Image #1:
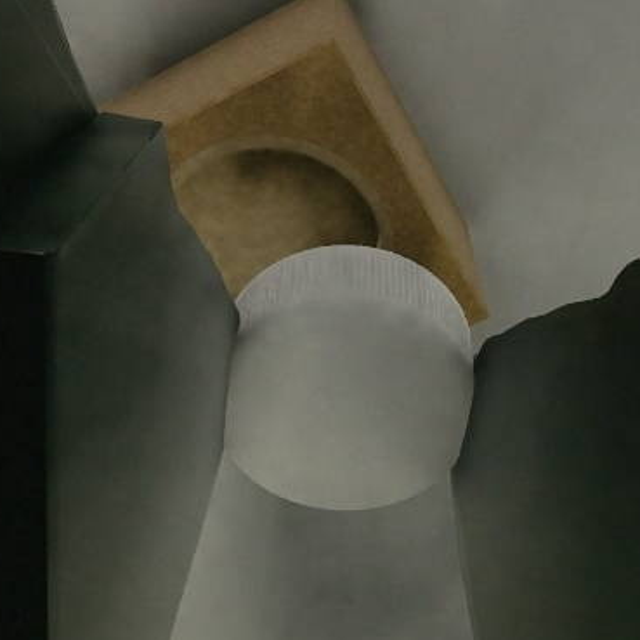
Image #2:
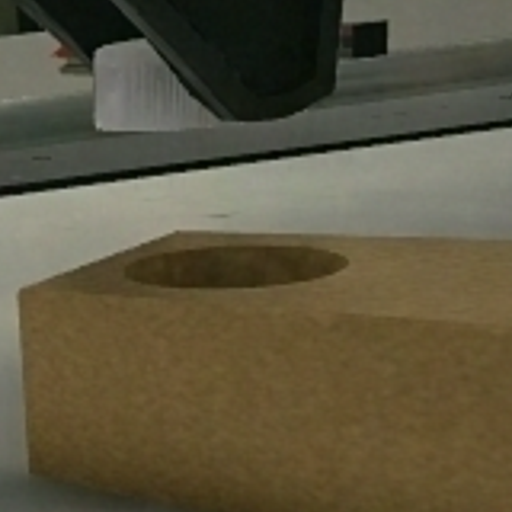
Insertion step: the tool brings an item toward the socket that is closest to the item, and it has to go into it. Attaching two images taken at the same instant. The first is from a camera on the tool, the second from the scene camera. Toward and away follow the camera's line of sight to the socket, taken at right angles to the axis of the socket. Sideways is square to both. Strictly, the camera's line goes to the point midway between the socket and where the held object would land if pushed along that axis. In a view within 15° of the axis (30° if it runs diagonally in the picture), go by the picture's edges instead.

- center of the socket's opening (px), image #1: (270, 250)
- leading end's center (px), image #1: (346, 353)
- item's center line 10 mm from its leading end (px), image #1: (345, 408)
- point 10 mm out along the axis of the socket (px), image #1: (264, 291)
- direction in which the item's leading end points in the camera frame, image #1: [0.00, -0.50, 0.87]
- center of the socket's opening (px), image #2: (231, 265)
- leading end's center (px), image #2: (198, 117)
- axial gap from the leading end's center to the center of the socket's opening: 20.1 mm
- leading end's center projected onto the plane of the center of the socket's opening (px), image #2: (200, 254)
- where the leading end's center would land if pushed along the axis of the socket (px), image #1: (345, 264)
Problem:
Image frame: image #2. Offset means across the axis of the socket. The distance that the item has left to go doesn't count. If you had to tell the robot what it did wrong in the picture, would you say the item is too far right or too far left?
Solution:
I'd say it's too far left.
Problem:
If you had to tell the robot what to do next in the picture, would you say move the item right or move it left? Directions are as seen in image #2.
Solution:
I'd say move it right.
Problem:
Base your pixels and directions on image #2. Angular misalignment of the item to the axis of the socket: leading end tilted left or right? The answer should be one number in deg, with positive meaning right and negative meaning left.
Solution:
-0.3
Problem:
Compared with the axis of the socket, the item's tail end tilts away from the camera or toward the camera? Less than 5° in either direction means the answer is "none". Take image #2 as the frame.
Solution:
none
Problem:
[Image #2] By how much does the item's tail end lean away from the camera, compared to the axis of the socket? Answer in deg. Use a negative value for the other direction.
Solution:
-1.0
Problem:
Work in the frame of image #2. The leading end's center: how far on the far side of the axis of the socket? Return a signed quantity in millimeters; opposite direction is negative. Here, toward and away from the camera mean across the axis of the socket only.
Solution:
9.3
